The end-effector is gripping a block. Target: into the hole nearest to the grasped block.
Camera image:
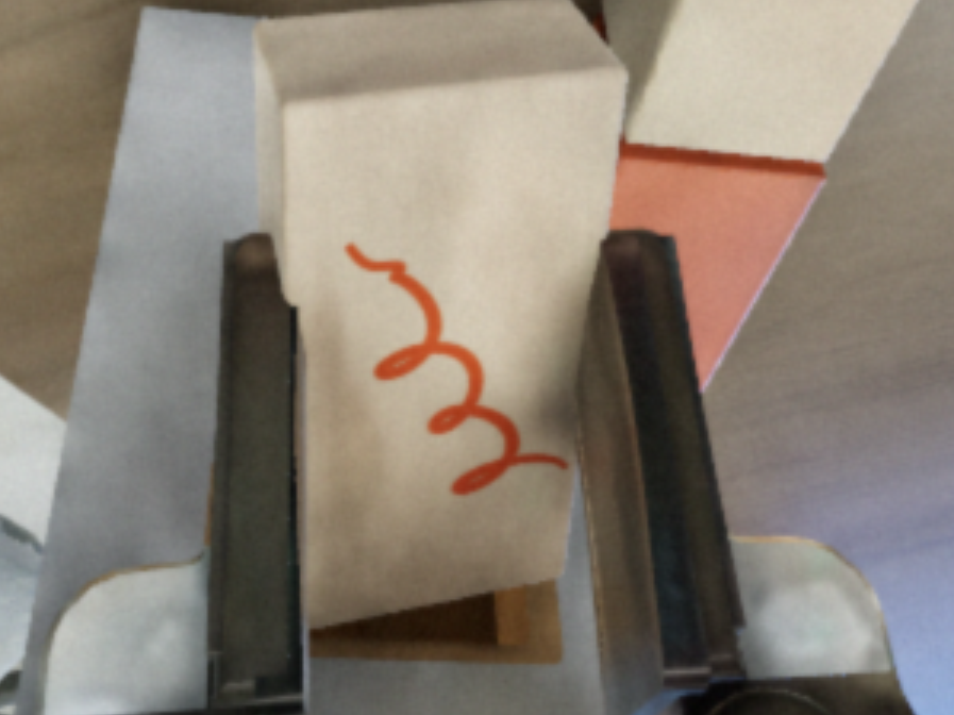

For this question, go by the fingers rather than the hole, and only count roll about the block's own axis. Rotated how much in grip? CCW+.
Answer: +11°

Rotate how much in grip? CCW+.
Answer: -11°

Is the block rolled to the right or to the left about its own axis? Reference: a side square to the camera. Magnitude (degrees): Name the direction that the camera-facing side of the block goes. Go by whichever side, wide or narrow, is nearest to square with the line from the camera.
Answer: right, 17°

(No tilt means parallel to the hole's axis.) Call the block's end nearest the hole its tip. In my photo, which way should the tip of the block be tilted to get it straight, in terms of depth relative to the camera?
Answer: Away from the camera

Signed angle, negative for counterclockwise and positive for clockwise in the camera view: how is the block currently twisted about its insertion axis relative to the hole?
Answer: -12°

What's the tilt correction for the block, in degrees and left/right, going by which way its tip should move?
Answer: 11° left
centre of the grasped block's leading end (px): (414, 548)
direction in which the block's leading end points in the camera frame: [-0.04, 0.87, 0.49]
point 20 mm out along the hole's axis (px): (410, 463)
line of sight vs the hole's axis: 26°
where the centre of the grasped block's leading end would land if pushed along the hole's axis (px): (409, 564)
